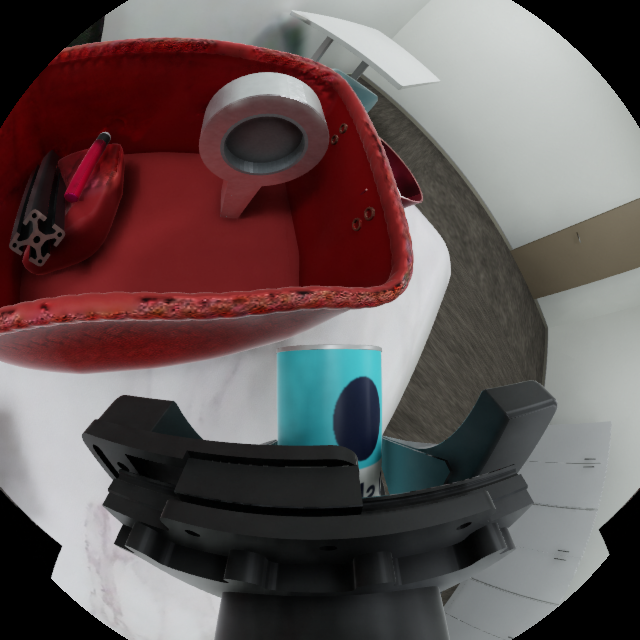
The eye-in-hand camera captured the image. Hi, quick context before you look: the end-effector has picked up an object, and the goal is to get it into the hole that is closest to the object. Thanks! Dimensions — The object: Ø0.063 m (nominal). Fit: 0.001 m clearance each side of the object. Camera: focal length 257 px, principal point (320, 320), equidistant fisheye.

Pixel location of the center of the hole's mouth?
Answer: (264, 147)
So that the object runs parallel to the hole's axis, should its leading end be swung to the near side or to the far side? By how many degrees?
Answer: 2.9° to the near side
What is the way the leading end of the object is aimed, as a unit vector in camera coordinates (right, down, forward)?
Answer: [-0.01, -0.98, 0.20]
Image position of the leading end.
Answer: (329, 349)
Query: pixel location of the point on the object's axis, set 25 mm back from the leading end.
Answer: (329, 391)
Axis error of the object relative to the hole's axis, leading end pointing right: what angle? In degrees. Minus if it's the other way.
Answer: +8.1
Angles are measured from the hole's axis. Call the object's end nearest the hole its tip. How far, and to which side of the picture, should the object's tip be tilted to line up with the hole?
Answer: 8.1° to the left
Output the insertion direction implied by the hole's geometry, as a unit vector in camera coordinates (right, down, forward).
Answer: [-0.15, -0.98, 0.14]
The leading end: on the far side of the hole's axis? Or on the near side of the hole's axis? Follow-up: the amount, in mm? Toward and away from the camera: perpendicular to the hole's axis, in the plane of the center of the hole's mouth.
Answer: 5.3 mm to the far side
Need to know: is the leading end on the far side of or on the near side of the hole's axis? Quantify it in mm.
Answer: 5.3 mm to the far side
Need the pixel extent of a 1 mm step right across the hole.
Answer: 1.3
